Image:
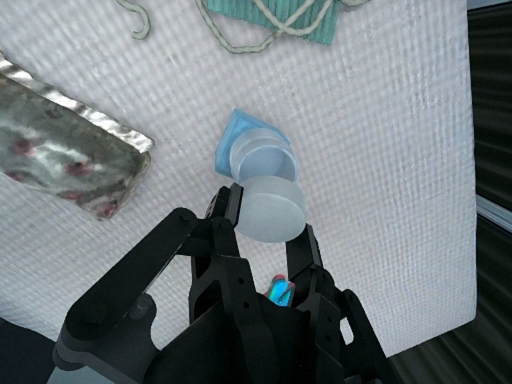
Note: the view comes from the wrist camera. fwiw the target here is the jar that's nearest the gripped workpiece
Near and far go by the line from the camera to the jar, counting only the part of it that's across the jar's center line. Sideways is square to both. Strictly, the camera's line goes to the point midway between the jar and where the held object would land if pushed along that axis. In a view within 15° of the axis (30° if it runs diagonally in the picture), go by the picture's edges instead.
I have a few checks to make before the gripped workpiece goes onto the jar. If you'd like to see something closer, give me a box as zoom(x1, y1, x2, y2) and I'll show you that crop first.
zoom(200, 90, 350, 240)
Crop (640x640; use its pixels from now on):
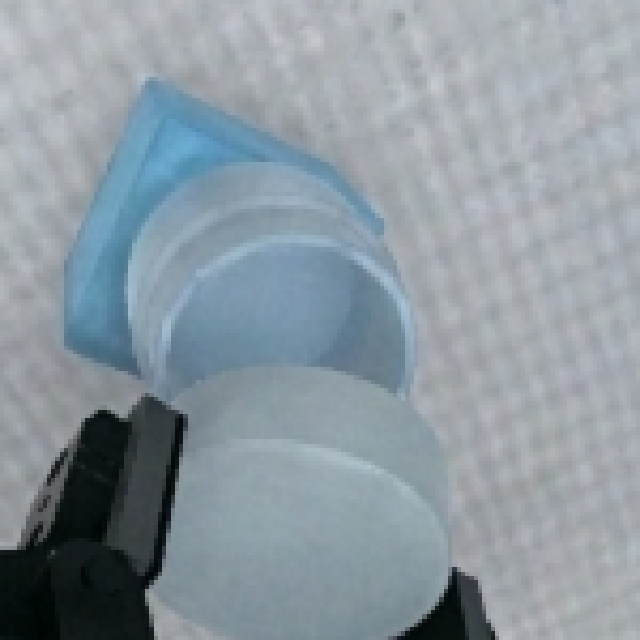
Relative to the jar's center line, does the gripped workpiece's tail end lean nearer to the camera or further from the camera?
further
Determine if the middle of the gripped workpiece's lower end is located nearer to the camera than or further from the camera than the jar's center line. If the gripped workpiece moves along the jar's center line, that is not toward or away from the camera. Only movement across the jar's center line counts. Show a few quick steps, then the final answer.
Leading end at (297, 476), jar at (288, 365)
Gap along the axis ≈ 9.8 mm
Pushed straight on, it lands at (286, 449)
Its miss has a component of 76.4 px further from the camera
Scale that way ≈ 5.15 px/mm
Offset = 76.4 / 5.15 = 14.8 mm
So: further
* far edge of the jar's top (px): (332, 472)
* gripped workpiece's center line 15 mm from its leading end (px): (287, 546)
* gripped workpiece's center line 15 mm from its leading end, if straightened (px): (316, 525)
